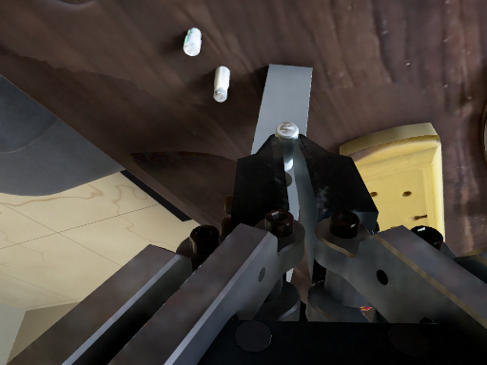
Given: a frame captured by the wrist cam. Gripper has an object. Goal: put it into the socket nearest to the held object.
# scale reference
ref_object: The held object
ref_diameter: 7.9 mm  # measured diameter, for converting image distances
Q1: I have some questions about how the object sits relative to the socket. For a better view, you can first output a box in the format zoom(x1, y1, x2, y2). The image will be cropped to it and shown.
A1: zoom(220, 90, 350, 220)
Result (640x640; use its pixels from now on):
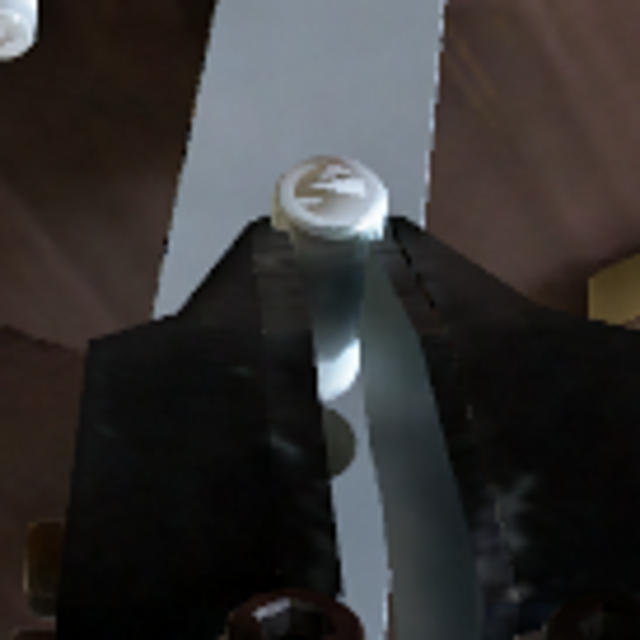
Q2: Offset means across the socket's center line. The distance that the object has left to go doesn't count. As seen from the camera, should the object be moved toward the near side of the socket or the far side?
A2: far
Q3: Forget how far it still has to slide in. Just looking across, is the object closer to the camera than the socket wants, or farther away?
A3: closer
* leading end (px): (313, 370)
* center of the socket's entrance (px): (306, 442)
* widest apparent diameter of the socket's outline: 102 px
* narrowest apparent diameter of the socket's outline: 82 px
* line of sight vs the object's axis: 39.5°
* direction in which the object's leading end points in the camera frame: [0.03, 0.60, 0.80]
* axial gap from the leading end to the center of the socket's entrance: 18.1 mm
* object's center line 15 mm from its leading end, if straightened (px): (328, 238)
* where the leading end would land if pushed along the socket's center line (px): (298, 503)
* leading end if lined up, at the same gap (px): (321, 307)
